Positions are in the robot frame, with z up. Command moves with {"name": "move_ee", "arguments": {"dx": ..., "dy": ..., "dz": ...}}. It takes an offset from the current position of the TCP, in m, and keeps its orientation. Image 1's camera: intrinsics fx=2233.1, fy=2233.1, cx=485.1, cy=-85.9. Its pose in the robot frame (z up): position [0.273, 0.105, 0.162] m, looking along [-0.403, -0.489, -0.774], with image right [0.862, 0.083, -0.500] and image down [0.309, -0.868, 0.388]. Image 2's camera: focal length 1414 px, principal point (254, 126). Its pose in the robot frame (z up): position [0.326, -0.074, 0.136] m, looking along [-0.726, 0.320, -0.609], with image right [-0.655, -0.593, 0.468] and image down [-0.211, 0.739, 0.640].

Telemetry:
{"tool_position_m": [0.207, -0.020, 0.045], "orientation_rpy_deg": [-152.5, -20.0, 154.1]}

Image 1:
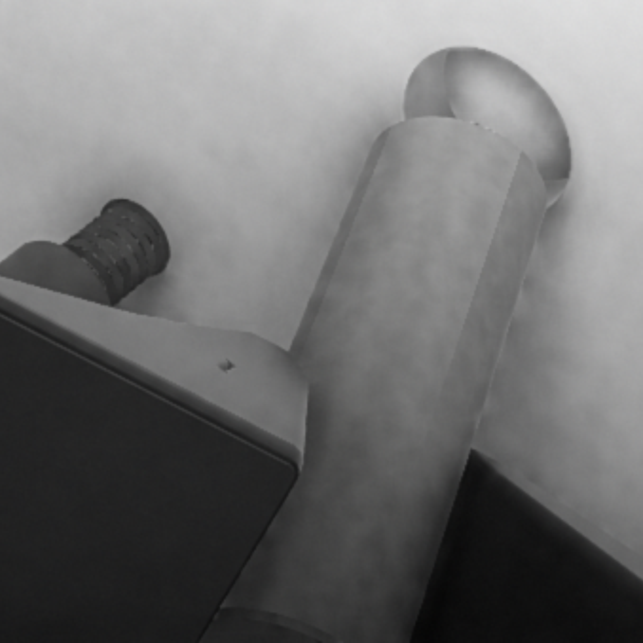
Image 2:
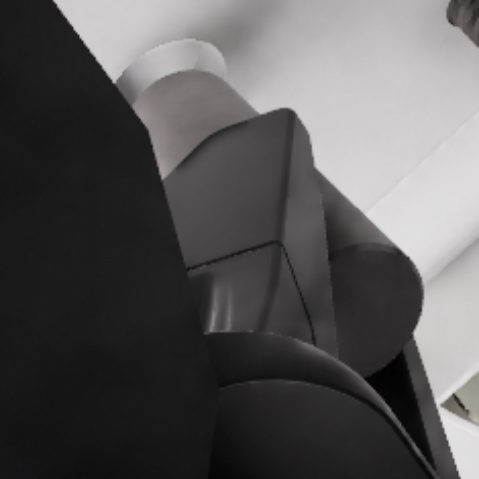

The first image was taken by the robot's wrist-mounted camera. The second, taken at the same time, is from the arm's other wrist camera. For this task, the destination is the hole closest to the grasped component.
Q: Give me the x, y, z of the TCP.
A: [0.207, -0.020, 0.045]

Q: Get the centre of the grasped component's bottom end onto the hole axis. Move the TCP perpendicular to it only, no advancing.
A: {"name": "move_ee", "arguments": {"dx": -0.002, "dy": 0.000, "dz": 0.000}}
